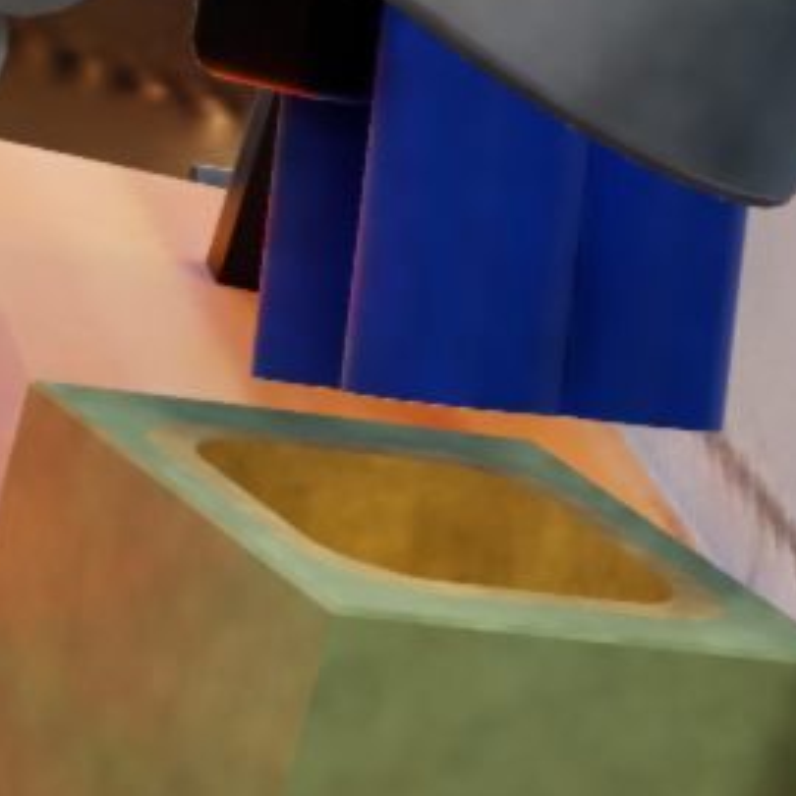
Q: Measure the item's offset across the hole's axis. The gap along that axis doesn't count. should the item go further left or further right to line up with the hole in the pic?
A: further left

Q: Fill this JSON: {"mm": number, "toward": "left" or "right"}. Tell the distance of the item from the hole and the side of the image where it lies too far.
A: {"mm": 1.6, "toward": "right"}

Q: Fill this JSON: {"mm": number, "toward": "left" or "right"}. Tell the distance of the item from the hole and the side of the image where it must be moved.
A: {"mm": 1.6, "toward": "left"}

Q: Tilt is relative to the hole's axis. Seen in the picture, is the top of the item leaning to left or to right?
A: left

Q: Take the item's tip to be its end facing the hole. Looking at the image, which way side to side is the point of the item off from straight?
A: Right

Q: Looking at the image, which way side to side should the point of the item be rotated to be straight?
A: Left

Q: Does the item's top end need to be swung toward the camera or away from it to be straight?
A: The top end needs to be swung toward the camera.

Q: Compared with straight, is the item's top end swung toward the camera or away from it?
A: The top end is swung away from the camera.

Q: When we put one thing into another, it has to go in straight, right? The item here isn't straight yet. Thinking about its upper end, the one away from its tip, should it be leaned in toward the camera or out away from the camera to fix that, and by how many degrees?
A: In toward the camera, 11 degrees.
